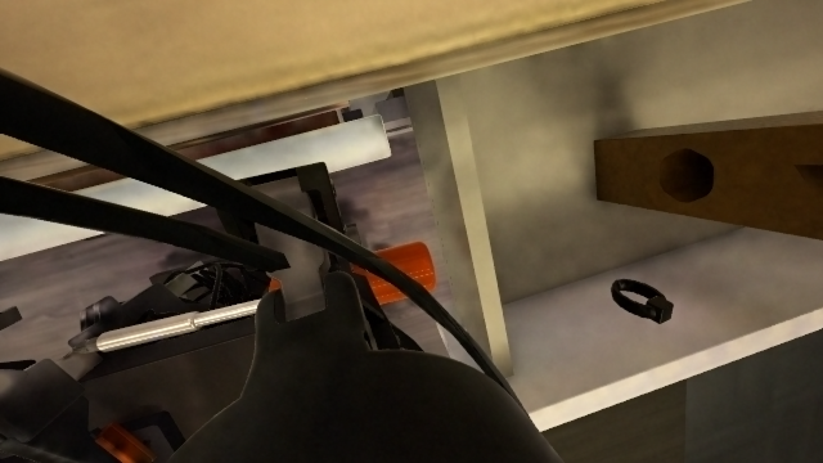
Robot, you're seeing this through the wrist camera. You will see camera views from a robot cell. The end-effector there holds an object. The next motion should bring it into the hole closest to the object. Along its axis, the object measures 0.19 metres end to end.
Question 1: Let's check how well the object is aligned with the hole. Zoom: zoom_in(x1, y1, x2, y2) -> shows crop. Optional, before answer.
zoom_in(300, 0, 760, 460)
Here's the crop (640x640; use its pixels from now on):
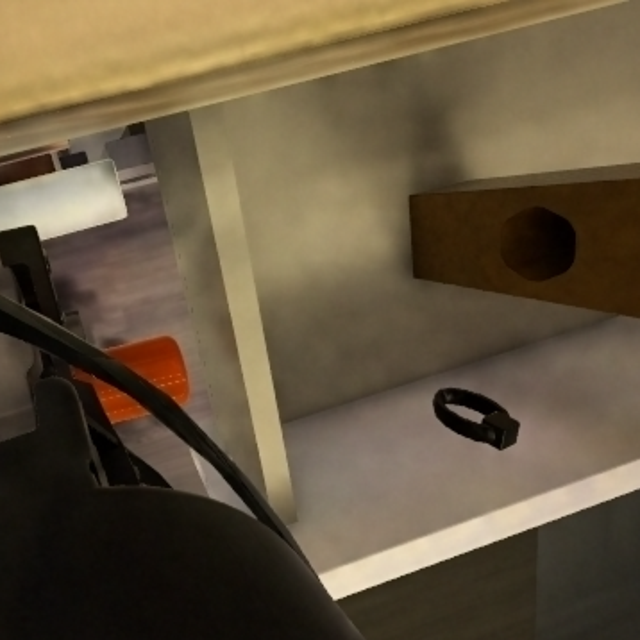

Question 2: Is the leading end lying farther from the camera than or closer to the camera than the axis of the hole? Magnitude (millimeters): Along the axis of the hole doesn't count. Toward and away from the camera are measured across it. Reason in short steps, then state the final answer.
Leading end at [182, 368], hole at [534, 244]
Gap along the axis ≈ 164.2 mm
Pushed straight in, it lands at [536, 269]
Its miss has a component of 6.4 px farther from the camera
Scale that way ≈ 2.28 px/mm
Offset = 6.4 / 2.28 = 2.8 mm
Final answer: Farther, 2.8 mm

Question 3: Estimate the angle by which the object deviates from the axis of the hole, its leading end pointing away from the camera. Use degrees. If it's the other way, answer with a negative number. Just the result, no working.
-1
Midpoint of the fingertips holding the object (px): [49, 384]
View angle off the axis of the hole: 42 degrees
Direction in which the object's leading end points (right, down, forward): [0.97, -0.22, 0.08]
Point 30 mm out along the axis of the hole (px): [473, 261]
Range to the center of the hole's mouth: 25.0 cm
